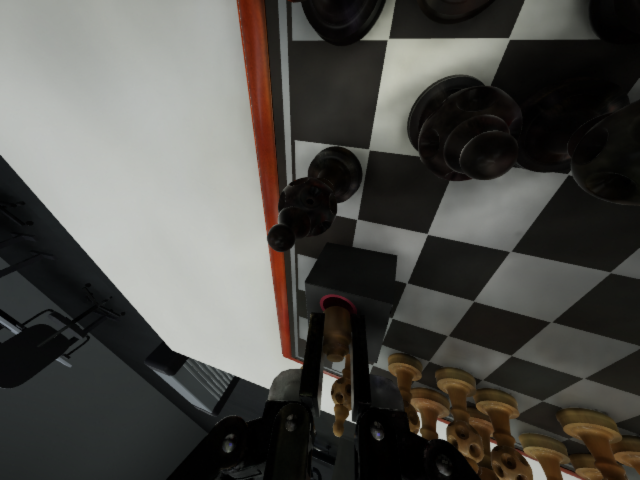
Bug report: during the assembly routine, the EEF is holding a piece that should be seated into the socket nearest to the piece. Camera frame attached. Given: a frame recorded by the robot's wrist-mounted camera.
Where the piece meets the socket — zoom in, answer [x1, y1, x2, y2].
[280, 270, 380, 370]
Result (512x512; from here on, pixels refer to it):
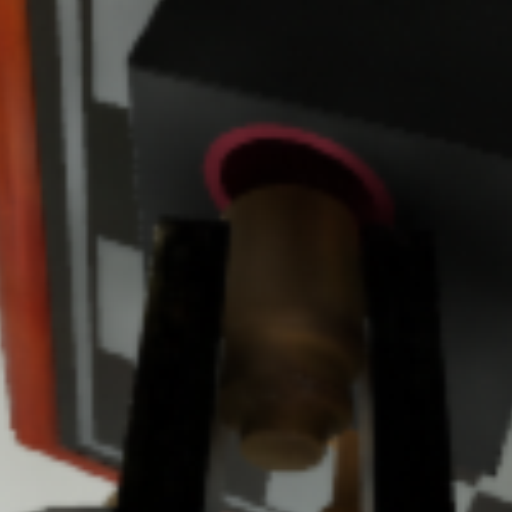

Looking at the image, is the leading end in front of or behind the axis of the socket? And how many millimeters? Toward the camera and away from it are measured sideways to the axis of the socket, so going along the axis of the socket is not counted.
2.3 mm behind

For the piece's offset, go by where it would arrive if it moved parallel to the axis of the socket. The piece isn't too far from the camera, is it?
Yes, it is.

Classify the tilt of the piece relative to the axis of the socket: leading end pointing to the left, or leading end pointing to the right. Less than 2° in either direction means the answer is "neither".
left

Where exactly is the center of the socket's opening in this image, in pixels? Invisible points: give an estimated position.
(296, 195)

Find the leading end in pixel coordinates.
(289, 224)

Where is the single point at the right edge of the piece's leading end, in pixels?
(356, 236)

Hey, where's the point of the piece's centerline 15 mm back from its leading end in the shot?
(285, 361)

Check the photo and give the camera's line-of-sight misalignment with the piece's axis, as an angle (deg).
54

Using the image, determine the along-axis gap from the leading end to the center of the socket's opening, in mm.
2.0

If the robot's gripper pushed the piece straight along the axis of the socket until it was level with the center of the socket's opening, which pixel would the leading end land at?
(294, 209)

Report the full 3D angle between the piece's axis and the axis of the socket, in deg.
14
